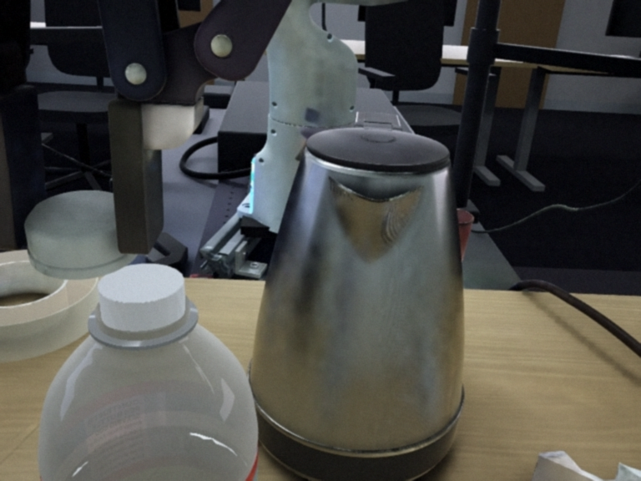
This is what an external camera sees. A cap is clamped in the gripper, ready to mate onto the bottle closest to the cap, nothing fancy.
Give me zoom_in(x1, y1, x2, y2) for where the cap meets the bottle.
zoom_in(0, 110, 320, 430)
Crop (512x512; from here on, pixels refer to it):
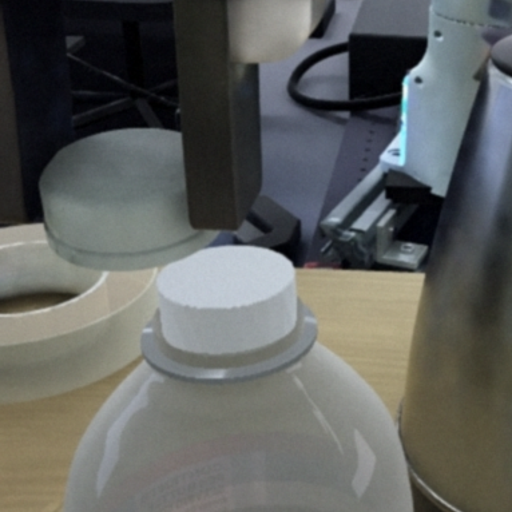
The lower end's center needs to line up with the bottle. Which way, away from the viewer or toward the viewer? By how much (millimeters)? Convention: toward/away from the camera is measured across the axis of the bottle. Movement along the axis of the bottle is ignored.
9.1 mm toward
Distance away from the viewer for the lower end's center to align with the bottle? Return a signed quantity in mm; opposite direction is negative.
-9.1
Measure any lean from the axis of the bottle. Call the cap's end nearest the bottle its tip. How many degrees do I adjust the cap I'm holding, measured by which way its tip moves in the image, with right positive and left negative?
-2°
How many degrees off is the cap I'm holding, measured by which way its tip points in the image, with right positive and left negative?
2°
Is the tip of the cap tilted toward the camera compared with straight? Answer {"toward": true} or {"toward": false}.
{"toward": false}
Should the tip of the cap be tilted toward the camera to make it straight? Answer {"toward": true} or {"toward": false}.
{"toward": true}
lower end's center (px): [138, 223]
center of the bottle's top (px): [226, 274]
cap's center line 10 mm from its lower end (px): [130, 171]
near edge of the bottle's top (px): [232, 307]
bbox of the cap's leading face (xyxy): [47, 180, 225, 272]
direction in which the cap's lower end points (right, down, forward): [-0.07, 0.85, 0.53]
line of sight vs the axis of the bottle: 62°
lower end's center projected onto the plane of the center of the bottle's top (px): [142, 258]
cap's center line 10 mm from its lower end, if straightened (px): [132, 167]
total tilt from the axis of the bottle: 8°
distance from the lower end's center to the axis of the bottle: 15.9 mm
